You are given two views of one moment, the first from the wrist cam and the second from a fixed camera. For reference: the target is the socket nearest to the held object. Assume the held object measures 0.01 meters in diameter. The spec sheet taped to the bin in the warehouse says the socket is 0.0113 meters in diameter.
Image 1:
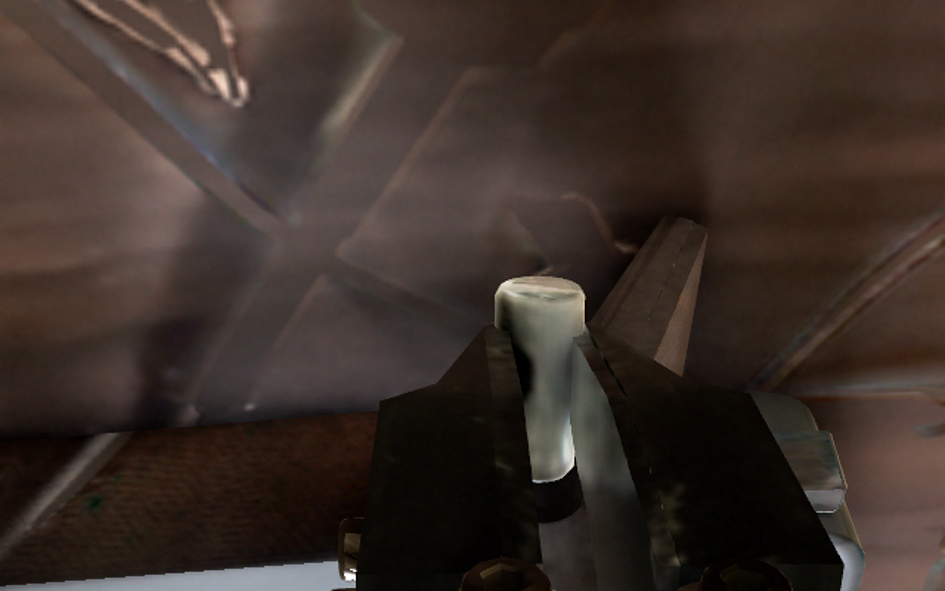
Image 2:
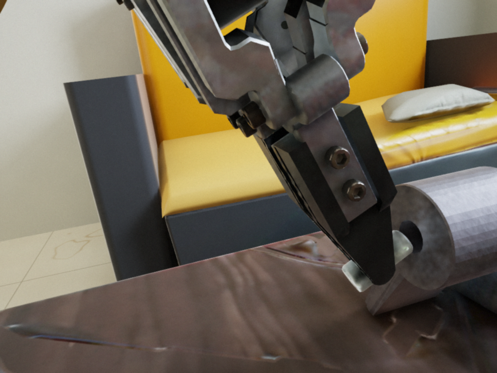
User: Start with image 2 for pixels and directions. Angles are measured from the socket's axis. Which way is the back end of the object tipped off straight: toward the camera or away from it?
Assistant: The back end is tipped away from the camera.
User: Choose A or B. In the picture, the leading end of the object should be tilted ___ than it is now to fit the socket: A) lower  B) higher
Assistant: A
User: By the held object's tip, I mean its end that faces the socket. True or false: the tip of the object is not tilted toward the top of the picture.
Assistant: False
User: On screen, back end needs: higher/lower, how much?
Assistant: Higher, 21.5°
